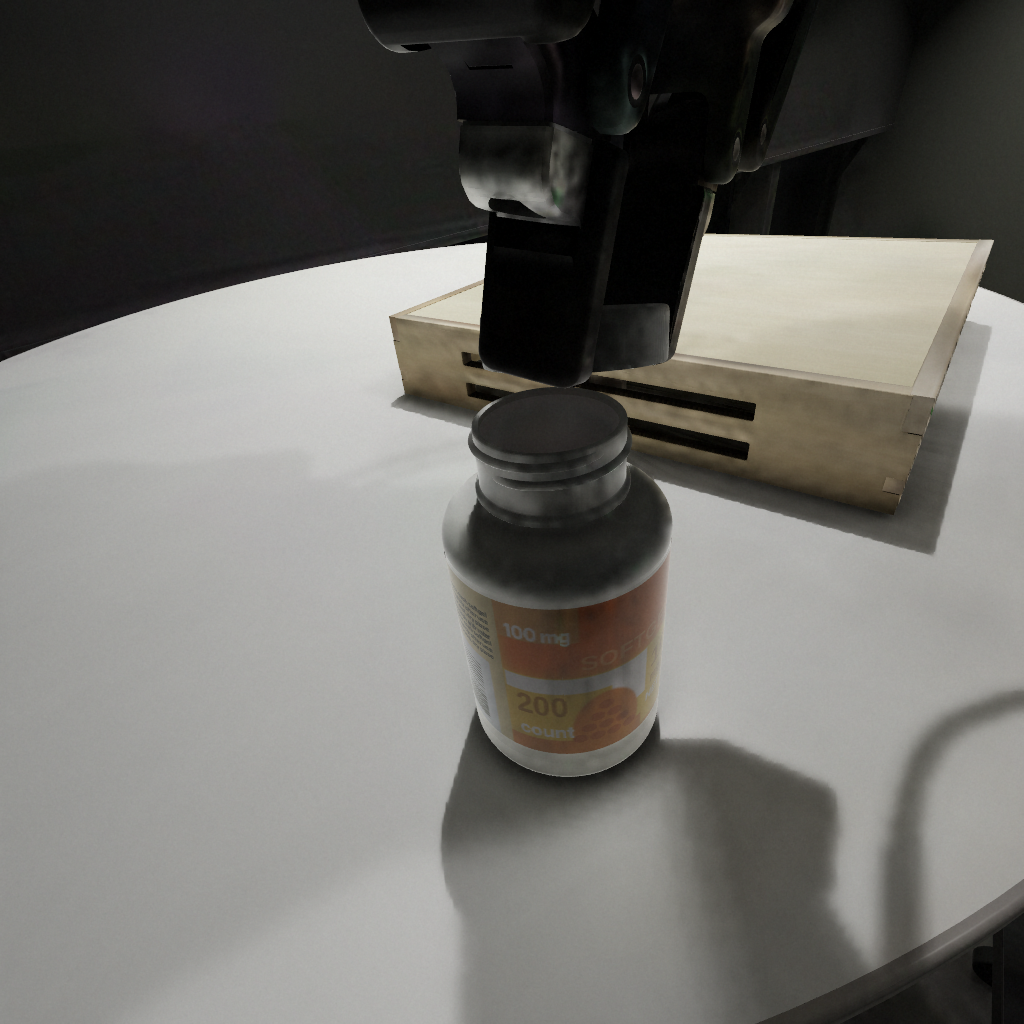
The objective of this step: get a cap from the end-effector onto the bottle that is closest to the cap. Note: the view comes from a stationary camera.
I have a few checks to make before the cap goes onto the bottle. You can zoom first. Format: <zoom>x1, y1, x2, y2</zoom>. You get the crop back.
<zoom>400, 210, 770, 580</zoom>
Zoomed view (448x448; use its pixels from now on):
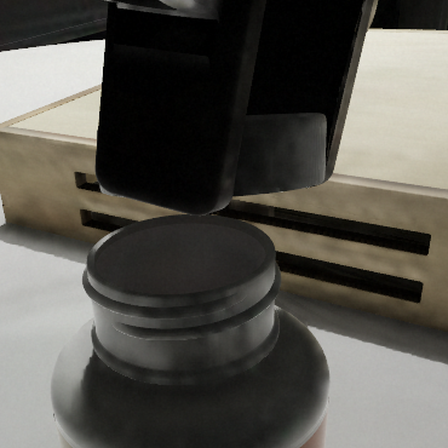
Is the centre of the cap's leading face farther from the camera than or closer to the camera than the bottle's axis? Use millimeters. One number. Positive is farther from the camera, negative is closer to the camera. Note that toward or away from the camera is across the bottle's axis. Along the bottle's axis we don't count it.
6.7
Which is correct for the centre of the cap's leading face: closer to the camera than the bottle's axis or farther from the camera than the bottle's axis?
farther
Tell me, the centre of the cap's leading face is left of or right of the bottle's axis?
right
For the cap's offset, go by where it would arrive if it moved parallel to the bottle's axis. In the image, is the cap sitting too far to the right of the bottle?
Yes
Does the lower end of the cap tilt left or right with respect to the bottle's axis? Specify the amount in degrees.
1° left
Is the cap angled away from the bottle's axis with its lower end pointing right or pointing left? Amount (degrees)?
1° left
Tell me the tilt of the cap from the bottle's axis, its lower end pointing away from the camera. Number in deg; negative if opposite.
-14
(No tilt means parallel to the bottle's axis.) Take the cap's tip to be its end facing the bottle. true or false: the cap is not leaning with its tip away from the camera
true
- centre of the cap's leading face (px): (210, 183)
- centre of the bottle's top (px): (179, 251)
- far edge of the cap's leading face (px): (207, 173)
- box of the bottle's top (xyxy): [87, 212, 276, 298]
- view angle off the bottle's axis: 64°
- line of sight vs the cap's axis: 84°
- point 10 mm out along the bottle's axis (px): (176, 199)
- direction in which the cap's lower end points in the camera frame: [0.06, 0.93, 0.35]
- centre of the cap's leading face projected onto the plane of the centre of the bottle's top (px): (212, 233)
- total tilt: 15°
